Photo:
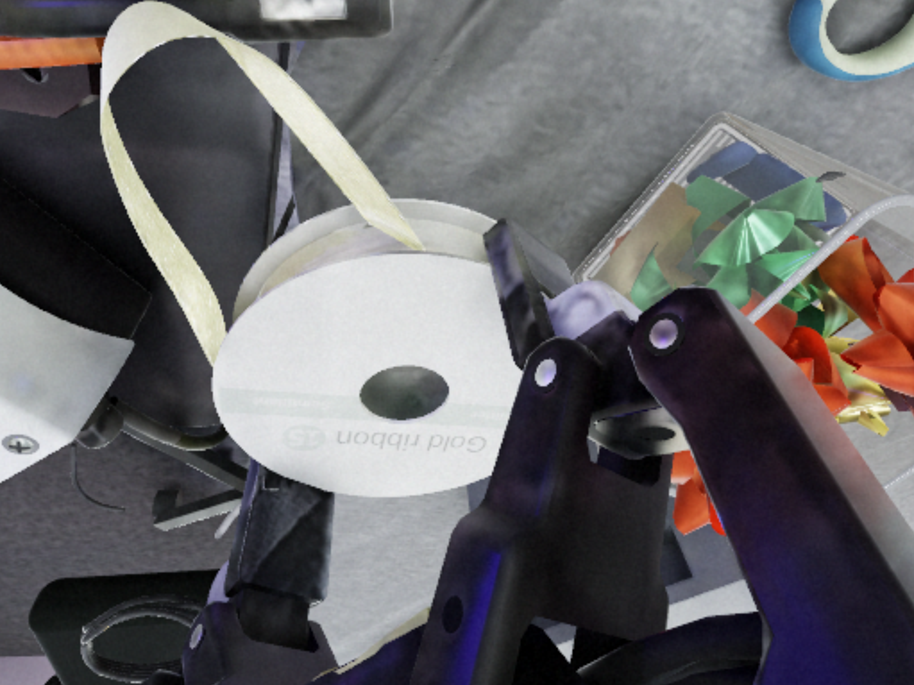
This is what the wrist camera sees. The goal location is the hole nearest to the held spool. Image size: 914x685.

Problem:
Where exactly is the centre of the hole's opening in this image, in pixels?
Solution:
[593, 578]

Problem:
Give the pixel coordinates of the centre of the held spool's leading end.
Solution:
[477, 447]

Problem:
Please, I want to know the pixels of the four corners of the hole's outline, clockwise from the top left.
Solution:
[505, 580], [669, 518], [693, 576], [514, 640]

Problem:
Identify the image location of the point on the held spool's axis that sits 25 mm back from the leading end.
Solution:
[434, 398]

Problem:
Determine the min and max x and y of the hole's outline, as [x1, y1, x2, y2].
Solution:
[505, 518, 693, 640]

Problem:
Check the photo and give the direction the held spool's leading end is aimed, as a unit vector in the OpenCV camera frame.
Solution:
[0.44, 0.73, 0.53]

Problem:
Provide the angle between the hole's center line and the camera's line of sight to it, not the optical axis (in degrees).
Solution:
26

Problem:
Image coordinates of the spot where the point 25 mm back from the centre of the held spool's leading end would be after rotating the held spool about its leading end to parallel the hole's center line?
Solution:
[434, 398]

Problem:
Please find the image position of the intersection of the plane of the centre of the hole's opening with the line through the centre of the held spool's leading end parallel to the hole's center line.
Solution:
[598, 583]

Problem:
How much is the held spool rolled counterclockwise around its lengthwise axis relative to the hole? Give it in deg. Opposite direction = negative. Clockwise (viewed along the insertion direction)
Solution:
0

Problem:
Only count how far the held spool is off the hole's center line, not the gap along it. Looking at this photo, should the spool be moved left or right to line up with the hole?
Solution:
It should be moved left.

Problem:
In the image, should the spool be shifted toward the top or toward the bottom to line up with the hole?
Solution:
Toward the top

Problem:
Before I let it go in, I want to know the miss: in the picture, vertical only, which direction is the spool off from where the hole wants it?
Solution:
Down

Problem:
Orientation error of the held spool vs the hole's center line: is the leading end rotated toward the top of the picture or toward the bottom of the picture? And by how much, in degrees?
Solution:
0°

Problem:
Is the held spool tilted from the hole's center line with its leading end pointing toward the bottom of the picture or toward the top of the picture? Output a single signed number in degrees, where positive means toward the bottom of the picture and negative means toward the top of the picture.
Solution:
0

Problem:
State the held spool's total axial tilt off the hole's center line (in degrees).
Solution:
0
